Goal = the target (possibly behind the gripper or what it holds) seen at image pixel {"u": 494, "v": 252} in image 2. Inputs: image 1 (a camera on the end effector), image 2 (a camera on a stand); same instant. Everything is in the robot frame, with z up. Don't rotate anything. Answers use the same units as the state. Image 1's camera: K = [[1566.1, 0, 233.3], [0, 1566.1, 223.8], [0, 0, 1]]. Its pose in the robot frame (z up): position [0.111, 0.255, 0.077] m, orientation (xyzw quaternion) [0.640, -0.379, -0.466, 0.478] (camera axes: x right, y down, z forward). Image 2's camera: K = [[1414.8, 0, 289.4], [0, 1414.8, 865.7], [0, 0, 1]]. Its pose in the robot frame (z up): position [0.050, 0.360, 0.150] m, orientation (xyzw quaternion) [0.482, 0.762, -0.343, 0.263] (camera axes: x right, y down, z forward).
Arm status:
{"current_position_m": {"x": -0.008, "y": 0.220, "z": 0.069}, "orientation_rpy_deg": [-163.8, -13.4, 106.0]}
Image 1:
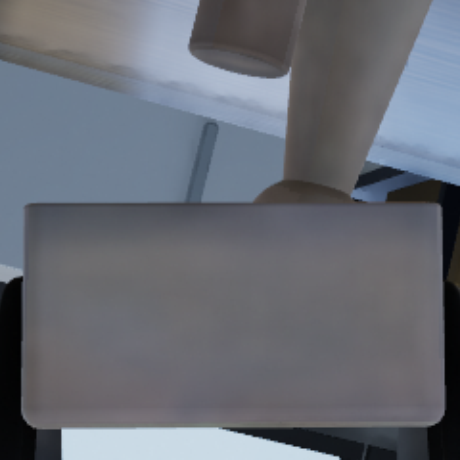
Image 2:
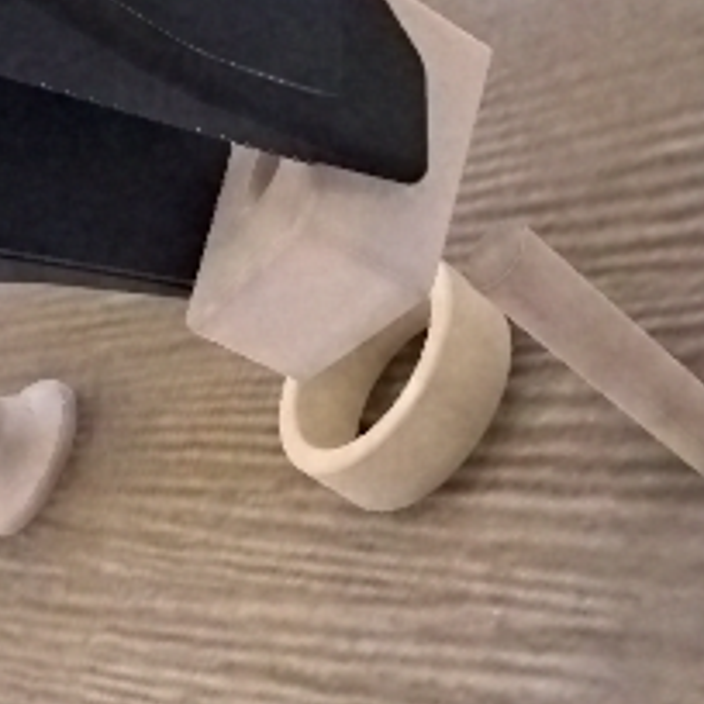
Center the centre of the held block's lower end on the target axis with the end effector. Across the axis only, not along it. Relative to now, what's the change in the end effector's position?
{"x": -0.005, "y": 0.001, "z": 0.000}
